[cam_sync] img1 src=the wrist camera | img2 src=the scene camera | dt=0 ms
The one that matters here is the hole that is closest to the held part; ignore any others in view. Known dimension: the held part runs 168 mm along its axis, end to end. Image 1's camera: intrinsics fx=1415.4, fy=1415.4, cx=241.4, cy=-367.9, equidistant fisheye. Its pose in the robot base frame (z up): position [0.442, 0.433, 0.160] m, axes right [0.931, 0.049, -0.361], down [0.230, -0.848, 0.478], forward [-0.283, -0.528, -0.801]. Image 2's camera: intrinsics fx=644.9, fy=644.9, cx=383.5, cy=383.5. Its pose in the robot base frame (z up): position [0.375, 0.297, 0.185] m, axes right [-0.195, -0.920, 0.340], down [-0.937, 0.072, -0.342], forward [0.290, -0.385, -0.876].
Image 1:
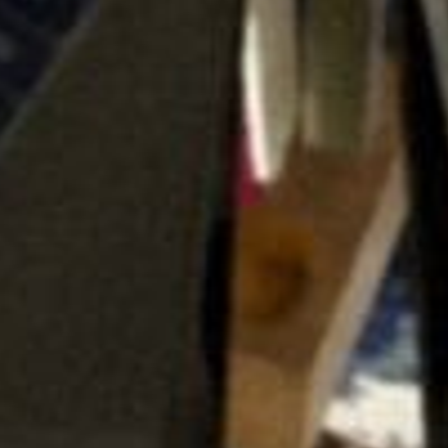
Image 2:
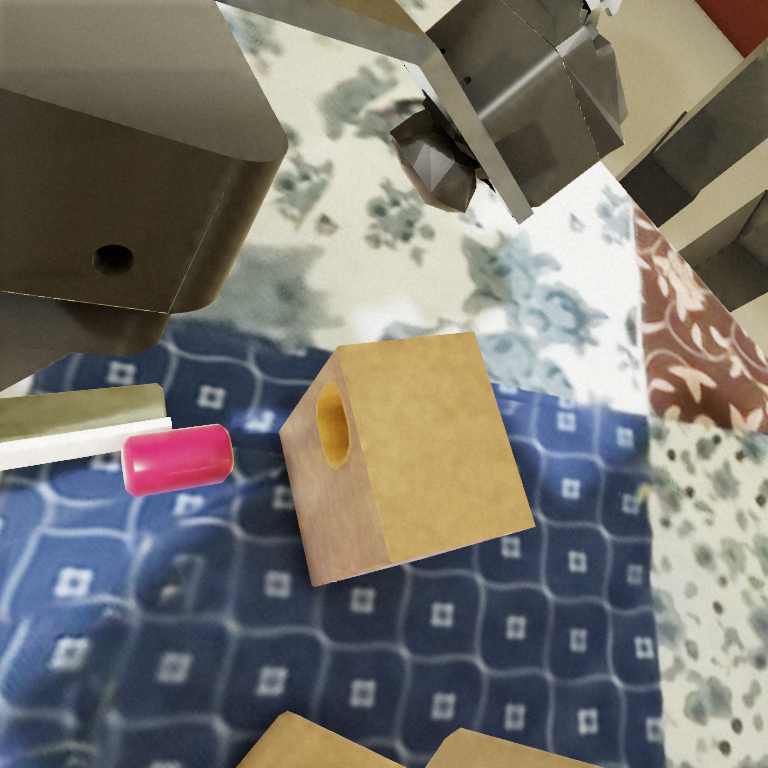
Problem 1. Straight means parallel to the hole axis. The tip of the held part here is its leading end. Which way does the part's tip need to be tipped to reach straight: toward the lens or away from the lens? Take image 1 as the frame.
Toward the lens, by 3.5°.
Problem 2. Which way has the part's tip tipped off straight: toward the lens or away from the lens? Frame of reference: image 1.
Away from the lens, by 3.5°.
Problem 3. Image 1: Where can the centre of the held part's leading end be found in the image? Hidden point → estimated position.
(235, 172)
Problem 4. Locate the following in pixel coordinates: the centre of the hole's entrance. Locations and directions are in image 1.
(255, 268)
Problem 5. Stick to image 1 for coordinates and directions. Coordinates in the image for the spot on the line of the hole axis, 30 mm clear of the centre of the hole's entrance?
(256, 144)
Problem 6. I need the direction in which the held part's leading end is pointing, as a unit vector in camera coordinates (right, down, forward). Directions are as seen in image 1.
[0.01, 0.83, 0.56]
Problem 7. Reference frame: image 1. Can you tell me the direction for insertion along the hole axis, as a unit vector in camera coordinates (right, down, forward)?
[0.00, 0.86, 0.51]
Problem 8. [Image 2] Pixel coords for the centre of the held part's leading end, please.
(227, 452)
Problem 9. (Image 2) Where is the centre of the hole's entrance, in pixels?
(332, 425)
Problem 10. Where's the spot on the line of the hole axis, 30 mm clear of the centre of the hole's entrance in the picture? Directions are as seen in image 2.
(197, 447)
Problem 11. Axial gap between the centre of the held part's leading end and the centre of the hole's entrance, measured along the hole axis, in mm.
24.3 mm
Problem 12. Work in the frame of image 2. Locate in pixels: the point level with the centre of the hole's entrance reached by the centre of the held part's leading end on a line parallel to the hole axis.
(336, 434)
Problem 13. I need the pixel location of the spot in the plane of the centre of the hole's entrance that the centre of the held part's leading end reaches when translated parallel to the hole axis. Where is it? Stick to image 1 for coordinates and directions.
(236, 270)
